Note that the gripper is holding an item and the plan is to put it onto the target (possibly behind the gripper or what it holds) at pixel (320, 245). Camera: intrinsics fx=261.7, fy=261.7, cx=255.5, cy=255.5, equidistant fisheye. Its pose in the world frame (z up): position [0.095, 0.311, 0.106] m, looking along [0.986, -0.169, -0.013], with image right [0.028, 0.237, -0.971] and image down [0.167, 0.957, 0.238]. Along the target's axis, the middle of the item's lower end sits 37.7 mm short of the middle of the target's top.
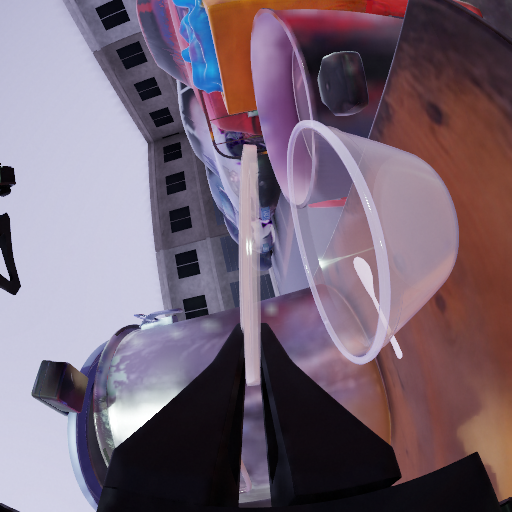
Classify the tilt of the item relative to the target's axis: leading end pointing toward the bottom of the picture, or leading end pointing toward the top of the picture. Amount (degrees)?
Down, 13 degrees

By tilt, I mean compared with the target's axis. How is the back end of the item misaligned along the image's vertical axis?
Tilted up

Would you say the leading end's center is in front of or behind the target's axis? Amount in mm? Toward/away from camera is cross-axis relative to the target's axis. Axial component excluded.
Hard to tell from this view: probably between 10 mm behind and 20 mm behind. A closer look or another angle would help.

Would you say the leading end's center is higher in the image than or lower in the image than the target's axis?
Lower

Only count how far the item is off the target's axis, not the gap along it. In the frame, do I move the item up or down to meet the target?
up

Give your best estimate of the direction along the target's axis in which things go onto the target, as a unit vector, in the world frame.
[0.00, 0.00, -1.00]

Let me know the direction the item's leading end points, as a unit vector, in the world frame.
[0.03, 0.22, -0.97]

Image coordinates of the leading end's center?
[257, 265]

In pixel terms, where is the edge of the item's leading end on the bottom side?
[259, 374]

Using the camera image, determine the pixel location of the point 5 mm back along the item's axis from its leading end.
[249, 265]

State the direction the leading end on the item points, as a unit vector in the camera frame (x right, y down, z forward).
[1.00, -0.01, 0.01]

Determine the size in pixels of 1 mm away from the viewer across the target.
0.4

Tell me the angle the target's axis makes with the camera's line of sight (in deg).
75 degrees

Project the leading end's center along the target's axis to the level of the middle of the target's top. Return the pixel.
[315, 250]

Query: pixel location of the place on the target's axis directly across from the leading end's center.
[256, 261]

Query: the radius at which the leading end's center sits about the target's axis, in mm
13 mm
